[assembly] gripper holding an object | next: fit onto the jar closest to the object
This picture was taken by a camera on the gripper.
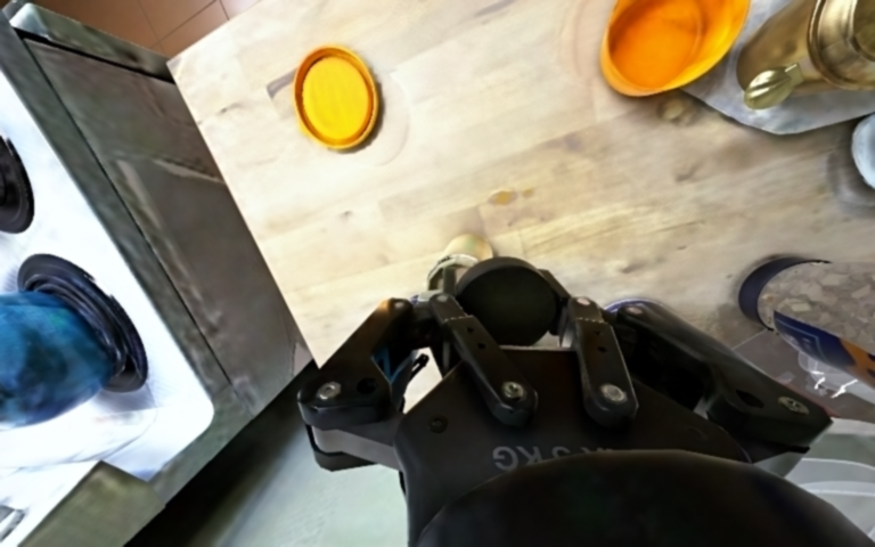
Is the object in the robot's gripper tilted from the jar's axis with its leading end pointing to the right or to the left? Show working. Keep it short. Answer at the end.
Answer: Leading end at [500, 300]
10 mm back along its center line: [503, 310]
If it were straight, that would be at [500, 308]
The difference has a component of 3.2 px to the right
At about 2.07 px/mm, that's 3.2 / 2.07 = 1.5 mm
Its rear end leans asin(1.5 / 10) = 9° that way, so its leading end points to the left
So: Left

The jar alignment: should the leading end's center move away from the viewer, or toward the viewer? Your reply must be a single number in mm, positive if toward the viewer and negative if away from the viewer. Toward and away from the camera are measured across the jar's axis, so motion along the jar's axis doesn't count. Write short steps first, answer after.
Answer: Leading end at [500, 300], jar at [458, 293]
Gap along the axis ≈ 29.2 mm
Pushed straight on, it lands at [498, 282]
Its miss has a component of 17.3 px toward the viewer
Scale that way ≈ 1.45 px/mm
Offset = 17.3 / 1.45 = 11.9 mm
So: -11.9
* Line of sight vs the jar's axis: 23°
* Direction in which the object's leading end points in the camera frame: [0.04, -0.38, 0.92]
